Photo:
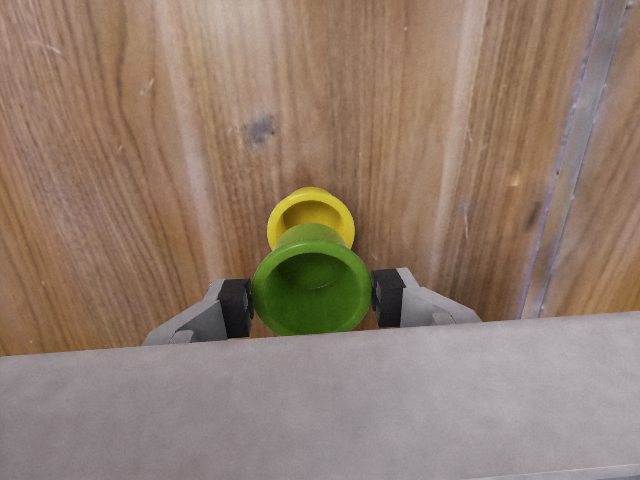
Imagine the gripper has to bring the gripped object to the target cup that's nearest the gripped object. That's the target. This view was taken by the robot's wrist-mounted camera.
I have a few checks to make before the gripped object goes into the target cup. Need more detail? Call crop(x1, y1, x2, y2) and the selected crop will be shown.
crop(200, 150, 380, 330)
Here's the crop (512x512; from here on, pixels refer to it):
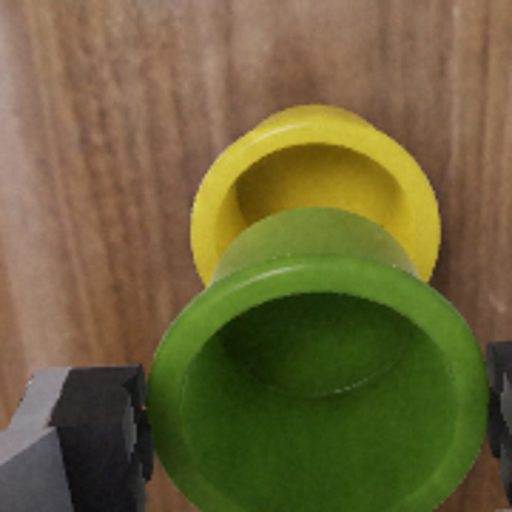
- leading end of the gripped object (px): [315, 305]
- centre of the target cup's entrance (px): [316, 241]
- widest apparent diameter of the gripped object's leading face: 214 px
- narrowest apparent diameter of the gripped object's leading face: 189 px
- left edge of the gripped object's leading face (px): [208, 306]
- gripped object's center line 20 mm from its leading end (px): [317, 361]
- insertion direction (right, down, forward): [-0.03, -0.41, 0.91]
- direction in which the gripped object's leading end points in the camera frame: [-0.04, -0.41, 0.91]
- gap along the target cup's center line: 34.8 mm
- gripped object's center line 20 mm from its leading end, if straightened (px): [315, 361]
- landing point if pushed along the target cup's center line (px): [314, 232]
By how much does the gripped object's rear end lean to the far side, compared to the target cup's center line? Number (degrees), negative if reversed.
0
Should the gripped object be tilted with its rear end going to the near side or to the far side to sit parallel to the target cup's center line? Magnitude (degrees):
0°
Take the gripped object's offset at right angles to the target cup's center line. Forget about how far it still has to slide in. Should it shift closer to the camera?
No
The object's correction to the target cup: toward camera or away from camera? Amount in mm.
Away from camera, 2.1 mm.
